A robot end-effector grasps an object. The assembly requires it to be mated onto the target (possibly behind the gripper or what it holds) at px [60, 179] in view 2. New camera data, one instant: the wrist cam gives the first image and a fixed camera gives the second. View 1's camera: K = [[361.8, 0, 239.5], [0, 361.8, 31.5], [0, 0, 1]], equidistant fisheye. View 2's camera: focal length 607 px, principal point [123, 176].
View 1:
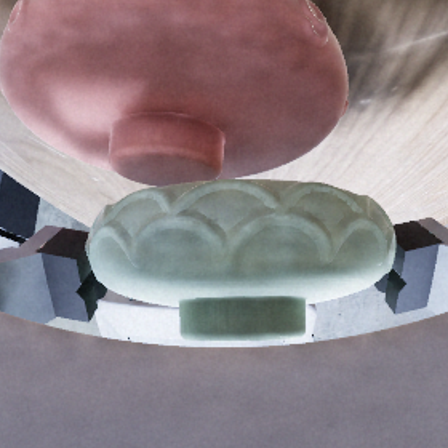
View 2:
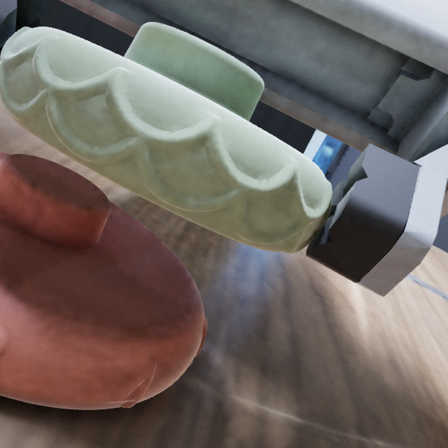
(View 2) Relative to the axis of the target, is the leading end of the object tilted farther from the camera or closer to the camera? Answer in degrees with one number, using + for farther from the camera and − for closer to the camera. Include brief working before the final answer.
If it were straight, the object would be seen about 77° from end-on
It's seen about 85° from end-on
Its back end leans 85 - 77 = 8° farther from the camera, so its leading end points closer to the camera
Answer: -8

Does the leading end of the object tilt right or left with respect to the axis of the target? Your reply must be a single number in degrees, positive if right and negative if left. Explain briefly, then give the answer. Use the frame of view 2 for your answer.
Leading end at [139, 178]
20 mm back along its center line: [188, 84]
If it were straight, that would be at [187, 84]
The difference has a component of 1.9 px right
At about 5.34 px/mm, that's 1.9 / 5.34 = 0.4 mm
Its back end leans asin(0.4 / 20) = 1° that way, so its leading end points left
Answer: -1

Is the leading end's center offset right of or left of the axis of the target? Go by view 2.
right

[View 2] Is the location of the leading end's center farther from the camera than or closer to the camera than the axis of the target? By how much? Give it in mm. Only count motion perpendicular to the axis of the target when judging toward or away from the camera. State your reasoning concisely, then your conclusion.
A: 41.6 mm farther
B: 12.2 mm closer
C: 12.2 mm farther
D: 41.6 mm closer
View 2: leading end at [139, 178], target at [60, 179]
View 1: leading end at [240, 229], target at [164, 173]
Let g be the gap along the axis, d the offset away from view 2's camera, and s the offset to the right in view 2
s ≈ 14.4 mm
In view 2 it looks 6.8 mm out along the axis: 0.96 g + 0.29 d - 0.02 s = 6.8
In view 1 it looks 12.3 mm out along the axis: 0.95 g - 0.29 d - 0.12 s = 12.3
Solving: g = 11.1 mm, d = -12.2 mm
Answer: B
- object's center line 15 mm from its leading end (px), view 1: [241, 290]
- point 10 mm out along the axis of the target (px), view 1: [162, 216]
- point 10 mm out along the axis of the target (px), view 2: [79, 138]
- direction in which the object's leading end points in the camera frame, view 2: [-0.46, 0.88, 0.10]
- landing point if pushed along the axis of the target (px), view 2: [114, 226]
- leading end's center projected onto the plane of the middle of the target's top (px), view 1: [239, 185]

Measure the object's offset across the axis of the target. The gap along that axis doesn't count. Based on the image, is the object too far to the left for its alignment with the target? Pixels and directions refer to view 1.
No

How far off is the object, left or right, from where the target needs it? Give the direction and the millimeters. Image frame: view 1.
17.3 mm right
